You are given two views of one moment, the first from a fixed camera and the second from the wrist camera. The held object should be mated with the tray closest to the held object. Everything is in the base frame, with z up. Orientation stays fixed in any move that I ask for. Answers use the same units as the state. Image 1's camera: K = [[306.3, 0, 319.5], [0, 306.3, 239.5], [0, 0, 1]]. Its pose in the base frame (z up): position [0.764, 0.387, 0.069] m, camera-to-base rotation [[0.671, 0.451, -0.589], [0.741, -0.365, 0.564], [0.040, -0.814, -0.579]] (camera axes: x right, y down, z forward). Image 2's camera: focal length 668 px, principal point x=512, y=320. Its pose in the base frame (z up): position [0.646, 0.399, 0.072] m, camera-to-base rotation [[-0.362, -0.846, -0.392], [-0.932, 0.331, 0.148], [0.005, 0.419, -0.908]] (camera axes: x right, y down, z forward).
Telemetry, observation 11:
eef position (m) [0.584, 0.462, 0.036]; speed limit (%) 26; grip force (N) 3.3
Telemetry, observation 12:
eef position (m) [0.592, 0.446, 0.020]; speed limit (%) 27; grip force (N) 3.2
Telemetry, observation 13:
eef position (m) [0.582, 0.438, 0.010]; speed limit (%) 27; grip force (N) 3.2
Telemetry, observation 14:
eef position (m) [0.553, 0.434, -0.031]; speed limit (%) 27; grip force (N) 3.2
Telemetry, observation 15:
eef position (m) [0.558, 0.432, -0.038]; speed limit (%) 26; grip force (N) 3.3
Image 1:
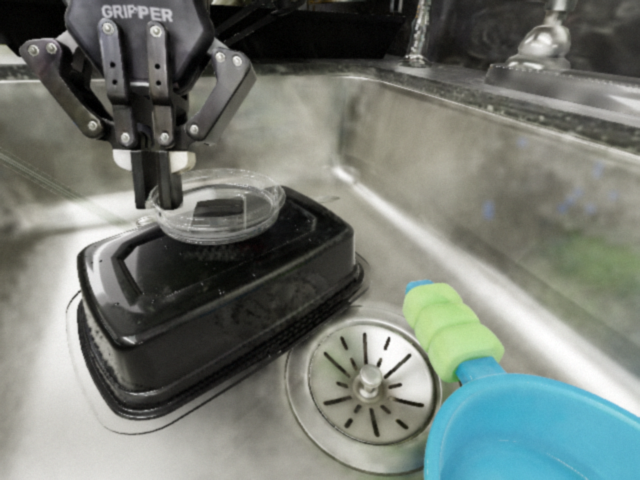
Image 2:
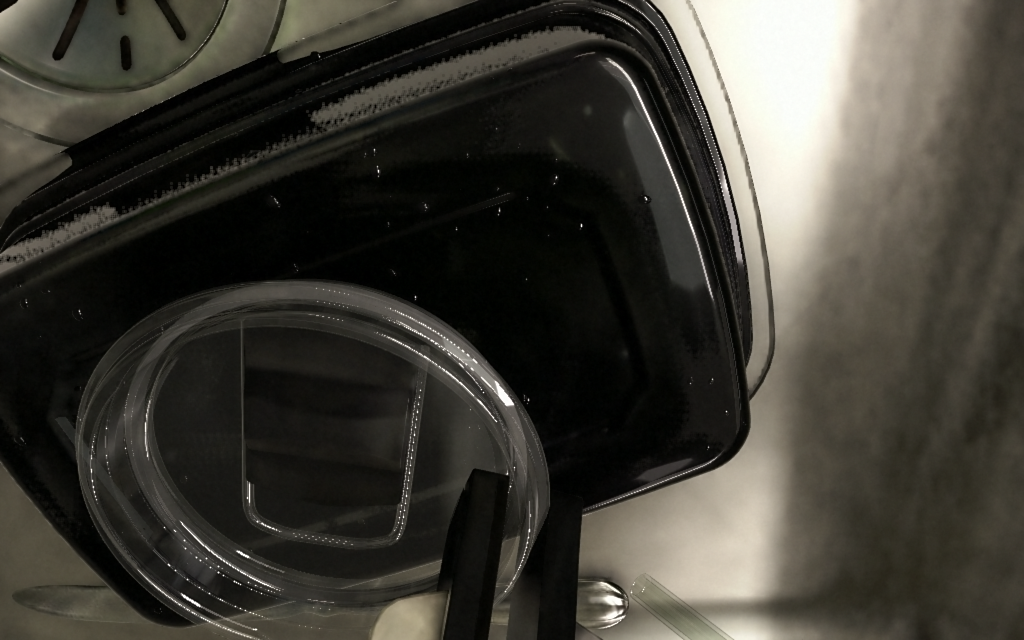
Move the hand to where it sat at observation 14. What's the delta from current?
[-0.005, 0.002, 0.007]
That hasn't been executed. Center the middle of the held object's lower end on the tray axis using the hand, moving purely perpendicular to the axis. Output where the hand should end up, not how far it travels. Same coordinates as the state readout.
[0.559, 0.433, -0.038]
